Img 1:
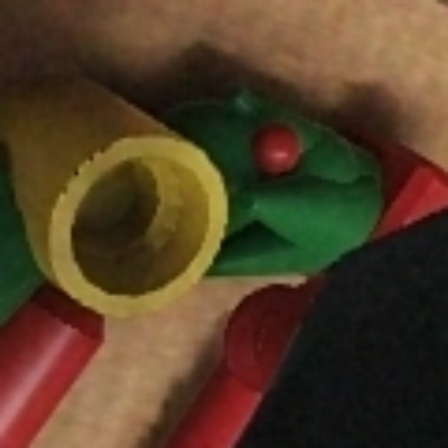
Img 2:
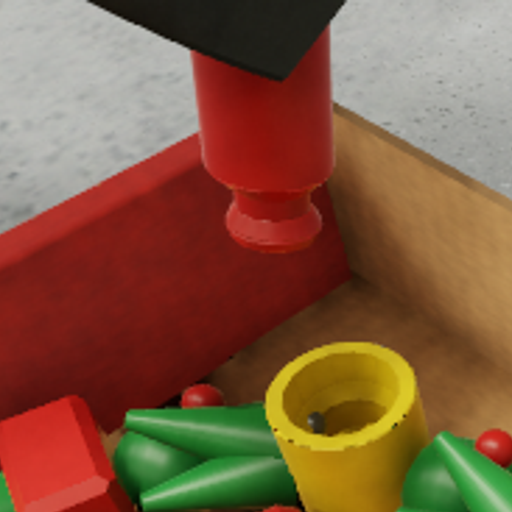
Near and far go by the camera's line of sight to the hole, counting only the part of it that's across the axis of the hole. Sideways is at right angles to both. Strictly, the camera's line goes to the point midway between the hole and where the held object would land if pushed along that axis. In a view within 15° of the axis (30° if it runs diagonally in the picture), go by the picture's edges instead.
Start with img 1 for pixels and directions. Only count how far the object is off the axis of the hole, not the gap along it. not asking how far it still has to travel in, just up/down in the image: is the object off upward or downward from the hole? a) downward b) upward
a
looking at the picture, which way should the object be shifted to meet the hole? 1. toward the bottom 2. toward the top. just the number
2
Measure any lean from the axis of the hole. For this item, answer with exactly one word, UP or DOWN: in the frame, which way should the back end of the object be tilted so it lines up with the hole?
DOWN
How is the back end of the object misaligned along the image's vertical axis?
Tilted up
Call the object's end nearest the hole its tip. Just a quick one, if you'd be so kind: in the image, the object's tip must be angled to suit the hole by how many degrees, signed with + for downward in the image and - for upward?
-13°
